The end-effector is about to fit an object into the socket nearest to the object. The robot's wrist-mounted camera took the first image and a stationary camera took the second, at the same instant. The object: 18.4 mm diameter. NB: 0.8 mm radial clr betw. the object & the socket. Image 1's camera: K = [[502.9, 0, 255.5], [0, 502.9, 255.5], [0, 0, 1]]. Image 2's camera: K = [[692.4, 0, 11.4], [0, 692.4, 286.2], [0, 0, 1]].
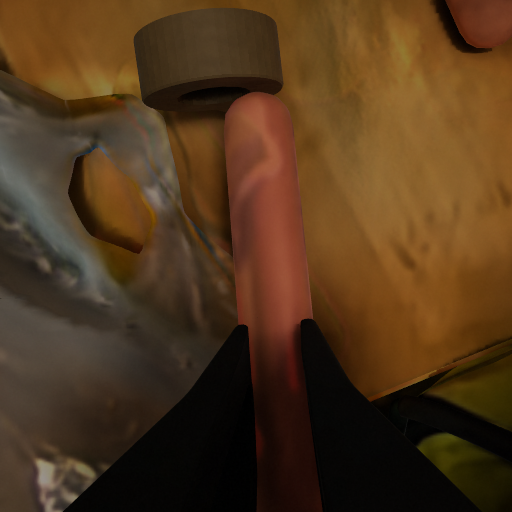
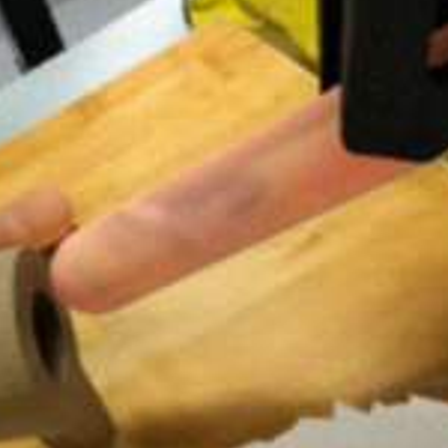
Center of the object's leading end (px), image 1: [255, 95]
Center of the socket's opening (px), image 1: [213, 96]
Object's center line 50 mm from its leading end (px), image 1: [271, 276]
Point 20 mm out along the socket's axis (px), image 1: [223, 168]
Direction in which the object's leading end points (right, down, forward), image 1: [-0.08, -0.98, 0.17]
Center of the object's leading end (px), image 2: [58, 290]
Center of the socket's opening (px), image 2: [50, 336]
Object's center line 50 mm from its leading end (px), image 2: [280, 176]
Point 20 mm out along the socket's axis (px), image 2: [145, 314]
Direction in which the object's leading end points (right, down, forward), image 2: [-0.77, 0.41, 0.48]
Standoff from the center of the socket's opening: 0.18 cm
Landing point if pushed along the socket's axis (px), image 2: [50, 291]
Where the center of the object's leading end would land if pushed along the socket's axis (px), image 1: [254, 88]
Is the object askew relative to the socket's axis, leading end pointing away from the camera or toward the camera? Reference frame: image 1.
Away
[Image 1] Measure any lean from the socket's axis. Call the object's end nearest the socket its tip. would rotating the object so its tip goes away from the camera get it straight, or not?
no
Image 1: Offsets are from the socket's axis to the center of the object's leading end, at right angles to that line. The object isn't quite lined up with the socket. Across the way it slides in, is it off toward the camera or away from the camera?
toward
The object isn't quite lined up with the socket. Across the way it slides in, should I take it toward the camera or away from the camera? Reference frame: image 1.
away
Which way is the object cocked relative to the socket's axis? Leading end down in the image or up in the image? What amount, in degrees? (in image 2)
Down, 12°
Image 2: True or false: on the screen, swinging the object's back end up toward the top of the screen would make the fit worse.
True
